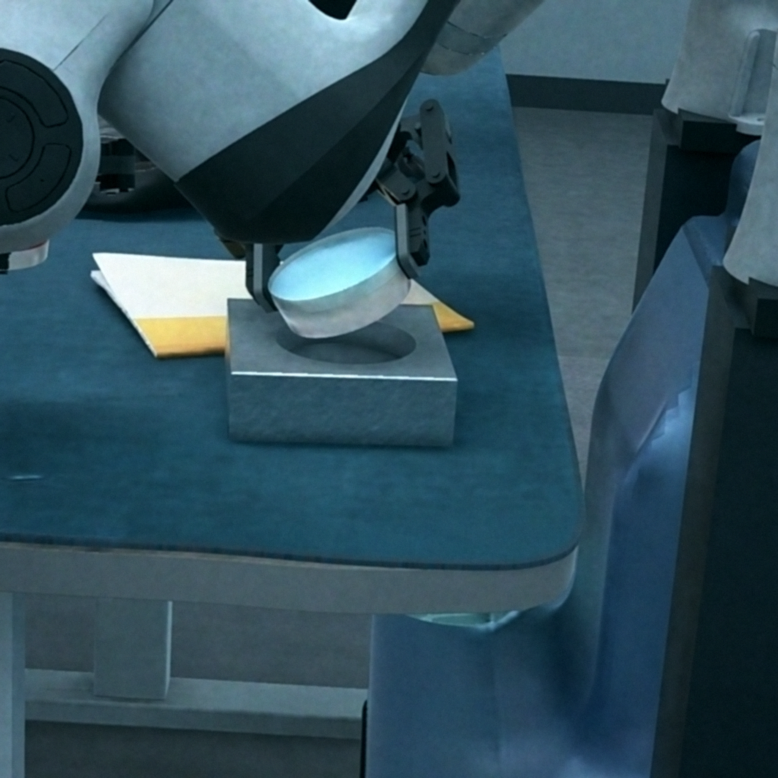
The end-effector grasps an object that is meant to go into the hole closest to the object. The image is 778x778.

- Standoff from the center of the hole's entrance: 21.7 mm
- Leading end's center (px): [350, 303]

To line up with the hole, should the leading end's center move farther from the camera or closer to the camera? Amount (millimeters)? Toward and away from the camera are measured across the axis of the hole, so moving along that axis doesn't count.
Farther, 0.5 mm

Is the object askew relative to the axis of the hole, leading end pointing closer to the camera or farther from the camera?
Farther

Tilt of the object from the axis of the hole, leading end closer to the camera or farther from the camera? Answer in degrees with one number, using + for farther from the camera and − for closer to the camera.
+8
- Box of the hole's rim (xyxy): [274, 317, 416, 364]
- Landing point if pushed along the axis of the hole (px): [348, 340]

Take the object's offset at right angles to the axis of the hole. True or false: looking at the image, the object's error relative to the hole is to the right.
True
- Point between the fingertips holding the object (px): [337, 292]
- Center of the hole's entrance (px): [345, 340]
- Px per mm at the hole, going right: 1.8
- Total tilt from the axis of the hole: 24°
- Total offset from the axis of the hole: 1.5 mm
